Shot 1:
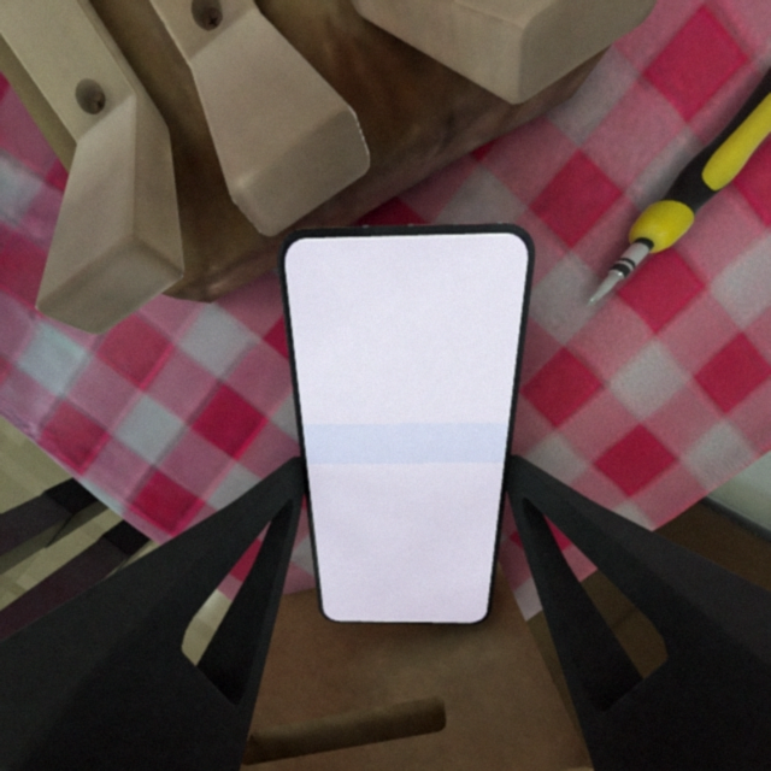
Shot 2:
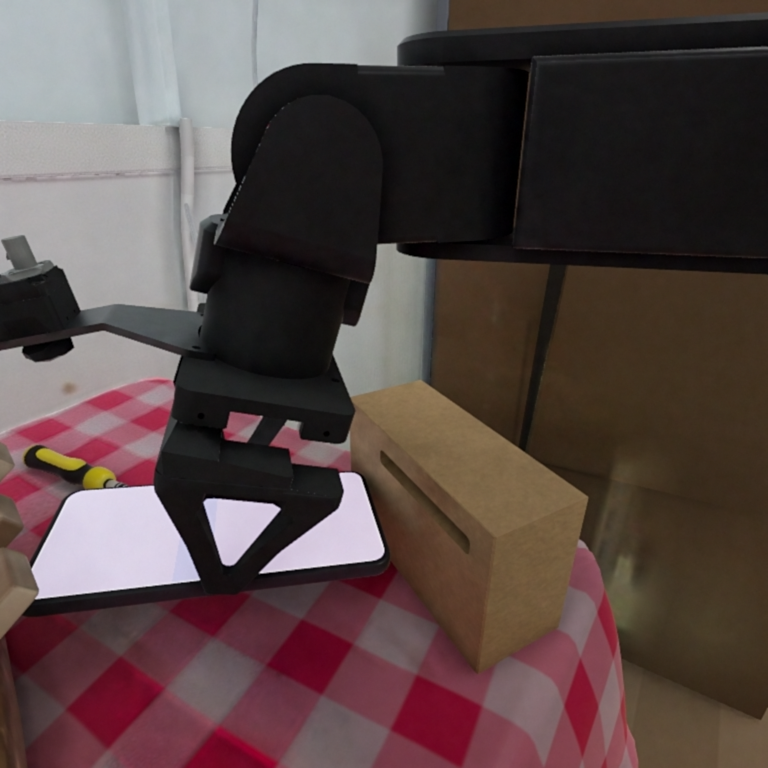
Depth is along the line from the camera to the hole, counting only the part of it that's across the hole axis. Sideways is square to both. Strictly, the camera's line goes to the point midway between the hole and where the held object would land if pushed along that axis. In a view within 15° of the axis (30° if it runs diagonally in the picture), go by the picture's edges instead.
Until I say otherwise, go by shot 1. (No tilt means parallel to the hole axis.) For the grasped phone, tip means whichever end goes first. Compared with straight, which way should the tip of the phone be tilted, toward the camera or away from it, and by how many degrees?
Toward the camera, 11°
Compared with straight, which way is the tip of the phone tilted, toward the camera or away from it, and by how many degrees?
Away from the camera, 11°
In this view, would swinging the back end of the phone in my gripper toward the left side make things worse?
No
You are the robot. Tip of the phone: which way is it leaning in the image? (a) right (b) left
b
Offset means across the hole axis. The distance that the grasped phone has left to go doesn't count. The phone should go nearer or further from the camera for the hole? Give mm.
Nearer, 14 mm.
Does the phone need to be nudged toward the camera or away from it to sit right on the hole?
Toward it
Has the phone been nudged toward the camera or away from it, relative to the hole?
Away from it
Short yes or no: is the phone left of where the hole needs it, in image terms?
No
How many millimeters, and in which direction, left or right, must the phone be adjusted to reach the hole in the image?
39 mm, left
